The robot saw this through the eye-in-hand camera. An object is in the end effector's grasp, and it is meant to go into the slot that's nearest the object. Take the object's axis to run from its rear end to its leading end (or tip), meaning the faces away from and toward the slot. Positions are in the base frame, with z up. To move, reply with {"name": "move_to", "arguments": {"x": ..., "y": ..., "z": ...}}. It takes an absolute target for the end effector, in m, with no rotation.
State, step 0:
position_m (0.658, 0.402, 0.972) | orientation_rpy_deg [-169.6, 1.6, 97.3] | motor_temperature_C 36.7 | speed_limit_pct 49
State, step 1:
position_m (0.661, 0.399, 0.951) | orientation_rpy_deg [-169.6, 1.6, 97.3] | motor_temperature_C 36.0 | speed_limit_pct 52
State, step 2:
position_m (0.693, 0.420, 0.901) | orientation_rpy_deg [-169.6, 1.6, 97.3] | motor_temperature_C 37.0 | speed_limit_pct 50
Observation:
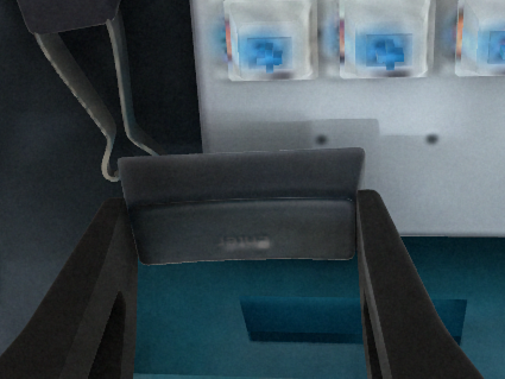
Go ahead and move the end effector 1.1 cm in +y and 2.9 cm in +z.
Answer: {"name": "move_to", "arguments": {"x": 0.693, "y": 0.431, "z": 0.930}}

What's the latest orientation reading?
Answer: [-169.6, 1.6, 97.3]

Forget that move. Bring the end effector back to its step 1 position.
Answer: {"name": "move_to", "arguments": {"x": 0.661, "y": 0.399, "z": 0.951}}
